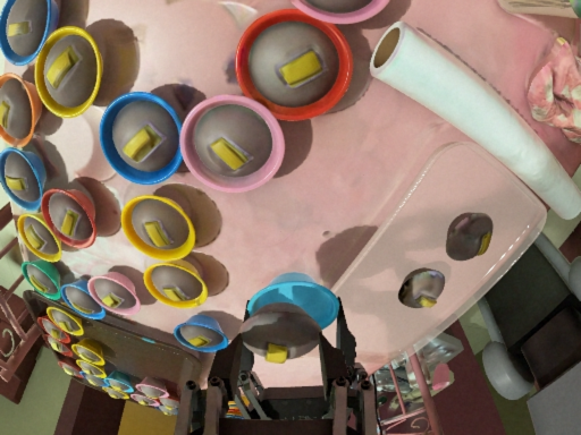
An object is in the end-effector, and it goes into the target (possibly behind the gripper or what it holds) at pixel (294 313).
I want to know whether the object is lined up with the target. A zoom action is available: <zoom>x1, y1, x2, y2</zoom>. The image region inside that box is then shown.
<zoom>180, 190, 380, 390</zoom>
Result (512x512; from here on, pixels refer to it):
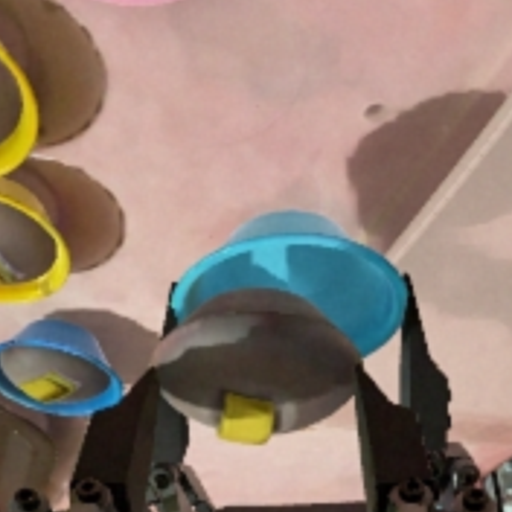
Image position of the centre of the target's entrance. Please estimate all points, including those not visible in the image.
(291, 315)
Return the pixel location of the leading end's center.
(258, 326)
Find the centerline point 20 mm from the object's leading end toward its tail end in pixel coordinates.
(258, 380)
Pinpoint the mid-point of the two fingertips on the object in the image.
(258, 369)
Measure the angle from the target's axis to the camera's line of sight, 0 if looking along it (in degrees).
54
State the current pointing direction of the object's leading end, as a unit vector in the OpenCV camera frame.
[-0.01, -0.55, 0.83]
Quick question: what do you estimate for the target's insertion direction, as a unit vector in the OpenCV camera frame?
[-0.03, -0.57, 0.82]
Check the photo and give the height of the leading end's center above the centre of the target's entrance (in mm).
7
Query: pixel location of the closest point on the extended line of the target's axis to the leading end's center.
(292, 334)
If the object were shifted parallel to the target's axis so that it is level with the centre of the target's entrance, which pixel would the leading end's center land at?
(258, 307)
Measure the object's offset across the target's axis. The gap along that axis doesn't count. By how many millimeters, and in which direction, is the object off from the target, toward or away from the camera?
5 mm toward the camera
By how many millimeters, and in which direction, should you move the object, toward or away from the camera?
5 mm away from the camera
